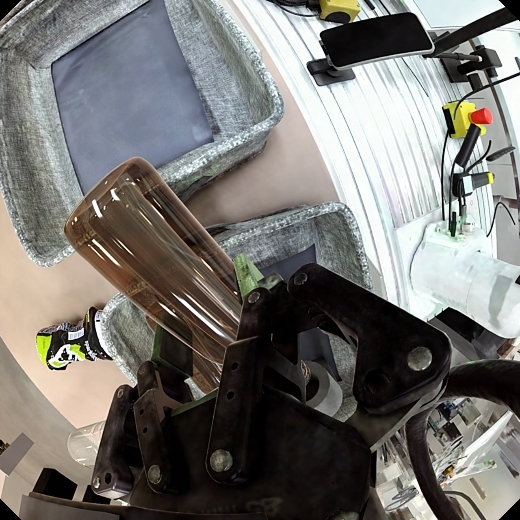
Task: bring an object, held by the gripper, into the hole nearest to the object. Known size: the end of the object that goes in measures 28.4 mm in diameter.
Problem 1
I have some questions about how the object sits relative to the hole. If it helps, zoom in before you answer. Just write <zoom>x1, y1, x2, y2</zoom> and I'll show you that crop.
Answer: <zoom>260, 340, 360, 440</zoom>
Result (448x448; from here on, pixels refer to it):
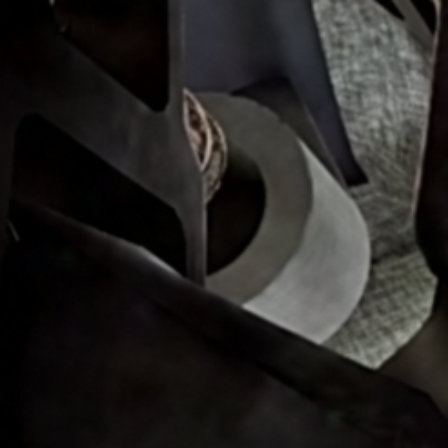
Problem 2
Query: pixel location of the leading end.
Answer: (167, 168)
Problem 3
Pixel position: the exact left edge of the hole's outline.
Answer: (115, 220)
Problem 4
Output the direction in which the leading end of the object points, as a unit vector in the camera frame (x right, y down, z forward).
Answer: [0.54, 0.67, 0.51]
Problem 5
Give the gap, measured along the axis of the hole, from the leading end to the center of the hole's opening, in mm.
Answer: 17.8 mm
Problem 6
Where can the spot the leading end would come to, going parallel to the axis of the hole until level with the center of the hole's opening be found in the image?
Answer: (198, 193)
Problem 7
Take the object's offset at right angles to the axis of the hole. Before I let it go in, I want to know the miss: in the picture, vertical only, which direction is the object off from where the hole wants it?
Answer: Up
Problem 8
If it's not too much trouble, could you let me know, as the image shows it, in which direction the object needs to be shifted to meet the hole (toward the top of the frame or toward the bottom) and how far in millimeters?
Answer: Toward the bottom of the frame, 2.3 mm
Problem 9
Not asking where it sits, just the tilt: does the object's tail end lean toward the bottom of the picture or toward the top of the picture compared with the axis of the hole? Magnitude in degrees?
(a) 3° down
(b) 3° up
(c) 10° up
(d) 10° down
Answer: b
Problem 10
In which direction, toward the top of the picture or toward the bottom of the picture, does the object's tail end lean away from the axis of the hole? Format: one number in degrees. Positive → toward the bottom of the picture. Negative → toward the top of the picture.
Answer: -3
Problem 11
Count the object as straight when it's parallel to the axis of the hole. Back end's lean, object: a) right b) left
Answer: b
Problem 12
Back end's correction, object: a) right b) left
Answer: a
